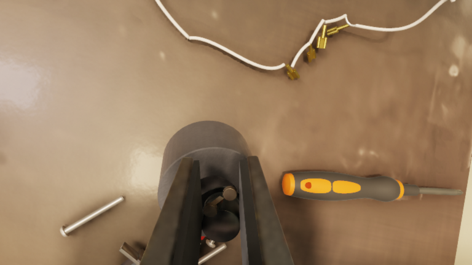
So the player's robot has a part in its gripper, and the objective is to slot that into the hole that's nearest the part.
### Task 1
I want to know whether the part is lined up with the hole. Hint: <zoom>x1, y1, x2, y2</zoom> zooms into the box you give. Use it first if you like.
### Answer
<zoom>140, 115, 290, 265</zoom>
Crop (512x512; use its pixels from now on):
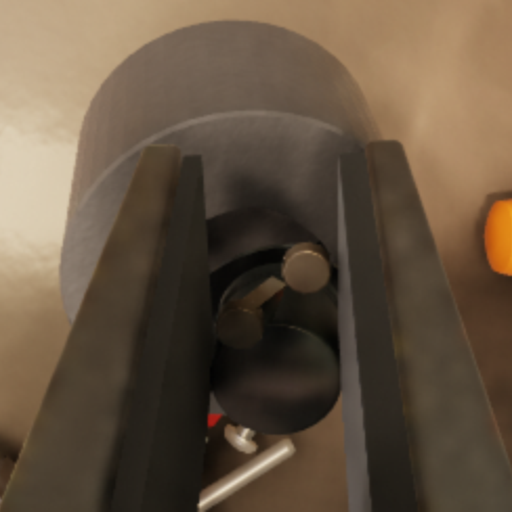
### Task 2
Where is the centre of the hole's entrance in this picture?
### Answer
[246, 275]
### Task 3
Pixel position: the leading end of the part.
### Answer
[282, 316]
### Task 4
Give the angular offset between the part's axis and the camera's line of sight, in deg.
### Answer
31
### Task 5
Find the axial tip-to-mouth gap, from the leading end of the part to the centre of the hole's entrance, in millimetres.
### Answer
12.6
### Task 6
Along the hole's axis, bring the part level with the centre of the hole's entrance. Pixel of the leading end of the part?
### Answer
[271, 260]
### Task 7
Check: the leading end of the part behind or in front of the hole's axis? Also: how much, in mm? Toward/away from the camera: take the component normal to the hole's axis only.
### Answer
1.7 mm in front
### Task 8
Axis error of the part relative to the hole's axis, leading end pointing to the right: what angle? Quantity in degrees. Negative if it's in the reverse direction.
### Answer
+8
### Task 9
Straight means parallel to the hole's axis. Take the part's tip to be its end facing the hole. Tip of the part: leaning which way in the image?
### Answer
Right
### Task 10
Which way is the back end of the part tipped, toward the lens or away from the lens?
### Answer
Toward the lens
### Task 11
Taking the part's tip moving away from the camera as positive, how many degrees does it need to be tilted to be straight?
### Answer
-7°
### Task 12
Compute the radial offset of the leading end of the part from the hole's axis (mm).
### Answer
4.2
